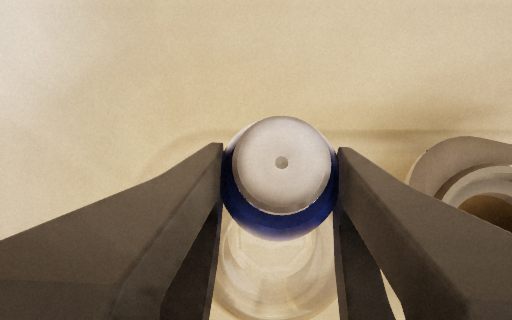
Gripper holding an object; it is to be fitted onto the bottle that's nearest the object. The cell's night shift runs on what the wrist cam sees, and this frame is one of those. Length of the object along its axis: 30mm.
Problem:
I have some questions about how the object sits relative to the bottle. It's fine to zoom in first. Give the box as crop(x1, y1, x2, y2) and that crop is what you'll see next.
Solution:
crop(160, 30, 450, 320)
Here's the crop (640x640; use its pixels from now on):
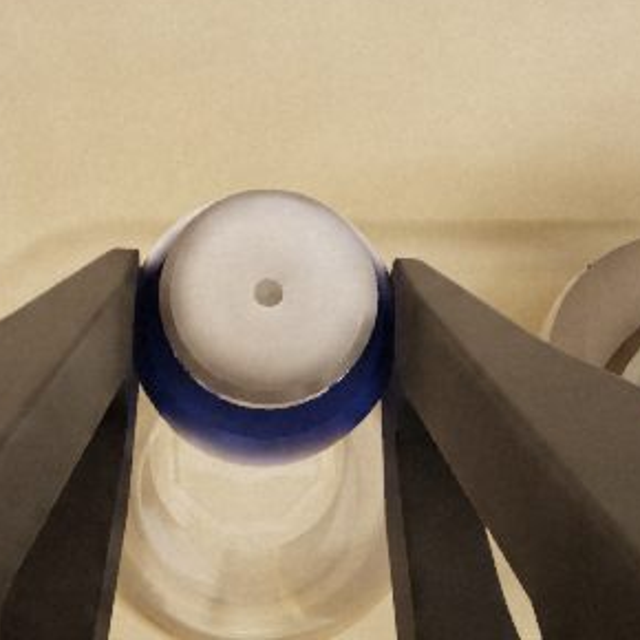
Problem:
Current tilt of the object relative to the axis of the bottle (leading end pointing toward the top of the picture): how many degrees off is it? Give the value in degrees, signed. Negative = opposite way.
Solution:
0
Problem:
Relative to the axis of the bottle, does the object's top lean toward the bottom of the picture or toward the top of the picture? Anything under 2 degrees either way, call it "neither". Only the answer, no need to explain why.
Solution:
neither
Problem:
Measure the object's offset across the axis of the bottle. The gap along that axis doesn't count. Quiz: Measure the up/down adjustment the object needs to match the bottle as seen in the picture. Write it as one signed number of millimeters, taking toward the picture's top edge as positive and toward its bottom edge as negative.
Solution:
-10.2 mm
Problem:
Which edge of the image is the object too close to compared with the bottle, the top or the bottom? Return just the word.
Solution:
top
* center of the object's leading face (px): (260, 342)
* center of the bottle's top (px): (246, 445)
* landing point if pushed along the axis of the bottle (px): (259, 357)
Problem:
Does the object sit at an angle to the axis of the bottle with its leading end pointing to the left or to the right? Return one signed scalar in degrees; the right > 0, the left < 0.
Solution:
-1
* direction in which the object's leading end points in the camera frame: [0.02, 0.18, 0.98]
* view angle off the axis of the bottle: 3 degrees
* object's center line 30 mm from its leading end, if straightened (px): (265, 292)
